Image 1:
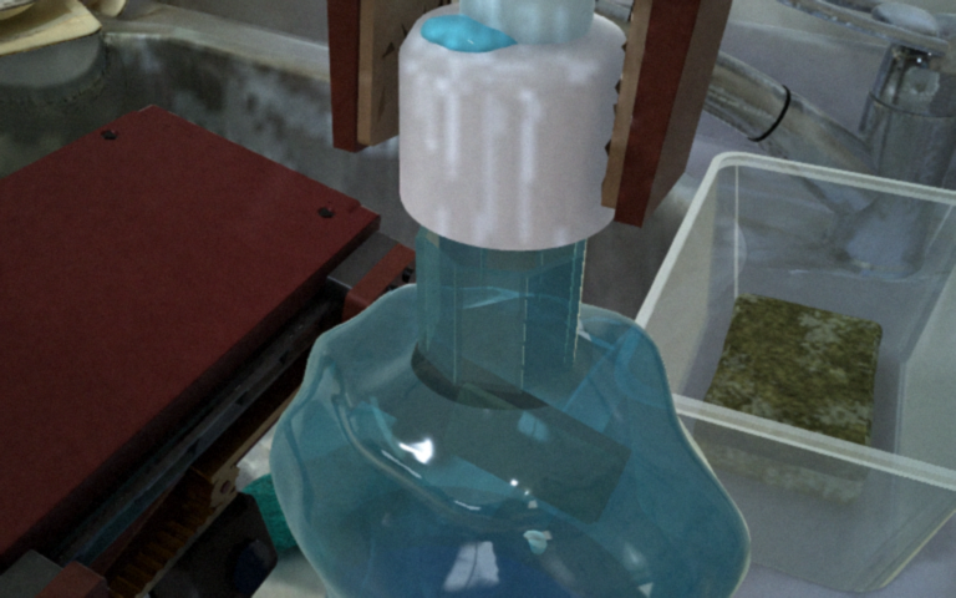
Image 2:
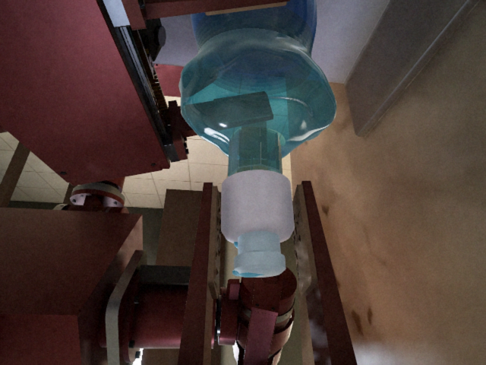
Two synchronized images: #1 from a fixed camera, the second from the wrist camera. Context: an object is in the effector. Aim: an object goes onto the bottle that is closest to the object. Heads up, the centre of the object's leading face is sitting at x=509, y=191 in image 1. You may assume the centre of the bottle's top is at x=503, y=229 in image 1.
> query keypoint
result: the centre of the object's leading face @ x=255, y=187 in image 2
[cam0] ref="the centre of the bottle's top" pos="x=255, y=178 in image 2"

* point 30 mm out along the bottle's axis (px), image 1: x=510, y=22
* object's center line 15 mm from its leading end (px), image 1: x=515, y=91
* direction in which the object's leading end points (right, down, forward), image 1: [-0.04, 0.81, 0.58]
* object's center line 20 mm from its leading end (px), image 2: x=257, y=229
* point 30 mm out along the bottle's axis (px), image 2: x=256, y=241
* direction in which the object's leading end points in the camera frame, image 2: [-0.02, -0.89, 0.46]
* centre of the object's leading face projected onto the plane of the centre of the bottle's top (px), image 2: x=255, y=176
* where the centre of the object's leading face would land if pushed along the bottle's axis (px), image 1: x=507, y=224

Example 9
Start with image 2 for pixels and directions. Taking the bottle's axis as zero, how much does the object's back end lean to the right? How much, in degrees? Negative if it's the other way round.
1.4

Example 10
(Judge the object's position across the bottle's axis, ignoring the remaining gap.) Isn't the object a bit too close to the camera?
Yes

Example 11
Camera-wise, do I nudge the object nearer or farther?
farther

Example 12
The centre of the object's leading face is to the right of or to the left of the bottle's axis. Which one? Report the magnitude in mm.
0 mm

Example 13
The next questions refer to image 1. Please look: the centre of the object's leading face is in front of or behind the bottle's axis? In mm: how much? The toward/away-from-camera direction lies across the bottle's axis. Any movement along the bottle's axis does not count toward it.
behind, 1 mm

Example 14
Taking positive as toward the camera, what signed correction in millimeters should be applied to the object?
+1 mm
